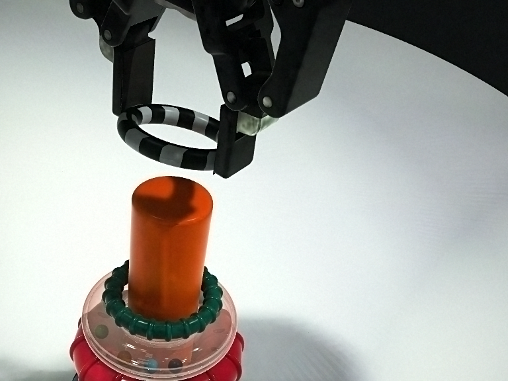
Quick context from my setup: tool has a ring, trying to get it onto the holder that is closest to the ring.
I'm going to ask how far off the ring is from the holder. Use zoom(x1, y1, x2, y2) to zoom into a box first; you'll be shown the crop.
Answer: zoom(130, 100, 290, 260)
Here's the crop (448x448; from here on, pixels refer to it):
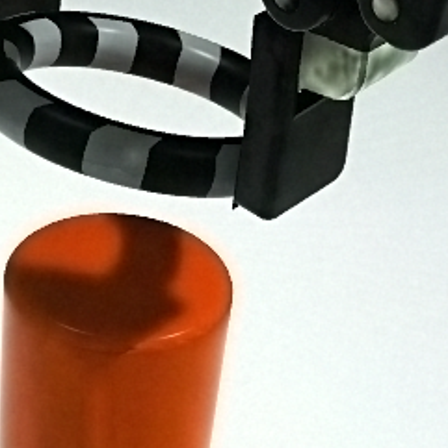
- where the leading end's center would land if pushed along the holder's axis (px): (119, 267)

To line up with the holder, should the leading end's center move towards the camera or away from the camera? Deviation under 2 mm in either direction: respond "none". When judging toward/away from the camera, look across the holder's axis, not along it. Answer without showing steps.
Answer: none

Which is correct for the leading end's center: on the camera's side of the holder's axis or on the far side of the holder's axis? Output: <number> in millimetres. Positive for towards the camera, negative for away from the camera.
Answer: -1
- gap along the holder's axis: 29 mm

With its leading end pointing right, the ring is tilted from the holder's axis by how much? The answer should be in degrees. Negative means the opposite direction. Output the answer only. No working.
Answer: -9

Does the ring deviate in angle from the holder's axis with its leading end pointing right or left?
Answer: left
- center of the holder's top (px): (120, 269)
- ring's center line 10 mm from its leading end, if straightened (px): (137, 77)
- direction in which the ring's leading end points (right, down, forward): [-0.27, 0.88, 0.40]
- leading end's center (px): (132, 127)

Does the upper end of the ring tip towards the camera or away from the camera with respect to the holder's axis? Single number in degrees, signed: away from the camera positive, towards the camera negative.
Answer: 10

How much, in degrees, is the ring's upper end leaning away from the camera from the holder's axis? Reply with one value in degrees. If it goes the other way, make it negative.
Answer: 10
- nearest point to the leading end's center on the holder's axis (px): (133, 130)
